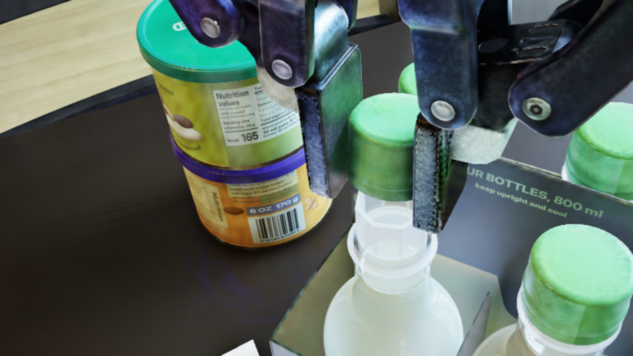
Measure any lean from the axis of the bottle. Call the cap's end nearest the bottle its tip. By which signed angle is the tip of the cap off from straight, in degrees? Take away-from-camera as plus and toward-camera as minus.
-8.0°
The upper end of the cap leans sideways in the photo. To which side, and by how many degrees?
Right, 3.3°
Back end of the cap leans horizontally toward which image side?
Right
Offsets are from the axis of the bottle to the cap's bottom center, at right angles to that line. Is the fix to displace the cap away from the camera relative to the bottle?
No
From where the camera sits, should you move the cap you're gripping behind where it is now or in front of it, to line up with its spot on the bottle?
In front
